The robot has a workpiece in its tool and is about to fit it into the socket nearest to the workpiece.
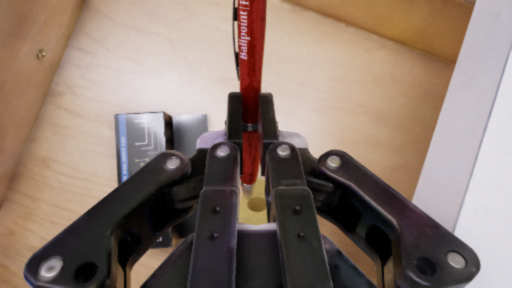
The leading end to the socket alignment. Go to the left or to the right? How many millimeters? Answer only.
6 mm right
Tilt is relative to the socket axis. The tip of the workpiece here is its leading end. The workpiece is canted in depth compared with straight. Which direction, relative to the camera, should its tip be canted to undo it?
Toward the camera
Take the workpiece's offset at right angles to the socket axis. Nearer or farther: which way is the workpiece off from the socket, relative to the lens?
Nearer
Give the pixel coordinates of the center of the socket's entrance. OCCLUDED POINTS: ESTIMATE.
(257, 204)
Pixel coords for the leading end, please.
(248, 198)
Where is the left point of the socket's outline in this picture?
(246, 204)
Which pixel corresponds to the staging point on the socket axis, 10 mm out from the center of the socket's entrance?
(257, 192)
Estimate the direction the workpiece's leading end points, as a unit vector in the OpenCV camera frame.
[-0.03, 0.83, 0.56]
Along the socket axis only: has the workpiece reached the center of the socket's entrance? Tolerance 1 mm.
no
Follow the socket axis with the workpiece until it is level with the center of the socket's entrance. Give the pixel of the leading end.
(248, 207)
